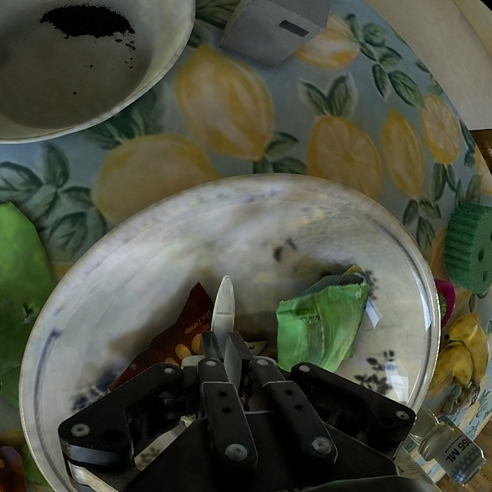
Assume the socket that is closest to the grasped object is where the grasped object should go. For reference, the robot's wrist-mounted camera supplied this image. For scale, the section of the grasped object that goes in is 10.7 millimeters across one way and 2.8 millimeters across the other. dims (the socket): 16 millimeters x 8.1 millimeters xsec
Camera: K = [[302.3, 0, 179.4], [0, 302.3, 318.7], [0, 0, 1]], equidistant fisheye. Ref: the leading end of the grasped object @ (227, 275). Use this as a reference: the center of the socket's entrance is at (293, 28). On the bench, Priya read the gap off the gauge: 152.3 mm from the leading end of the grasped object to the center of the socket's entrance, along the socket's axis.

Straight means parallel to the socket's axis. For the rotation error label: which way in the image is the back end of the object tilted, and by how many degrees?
Right, 11°
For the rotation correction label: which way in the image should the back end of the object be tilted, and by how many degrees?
Left, 11°
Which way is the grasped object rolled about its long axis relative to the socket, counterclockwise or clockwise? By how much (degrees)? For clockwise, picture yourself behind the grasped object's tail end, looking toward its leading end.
Counterclockwise, 6°
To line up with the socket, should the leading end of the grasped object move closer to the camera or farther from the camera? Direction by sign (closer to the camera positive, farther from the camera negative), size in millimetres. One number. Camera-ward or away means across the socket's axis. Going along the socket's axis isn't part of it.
+0.5
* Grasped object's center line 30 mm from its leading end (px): (222, 328)
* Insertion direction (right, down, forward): [0.25, -0.90, -0.35]
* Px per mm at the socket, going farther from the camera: 0.9
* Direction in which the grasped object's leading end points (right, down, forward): [0.05, -0.93, -0.36]
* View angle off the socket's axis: 52°
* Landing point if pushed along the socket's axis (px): (294, 29)
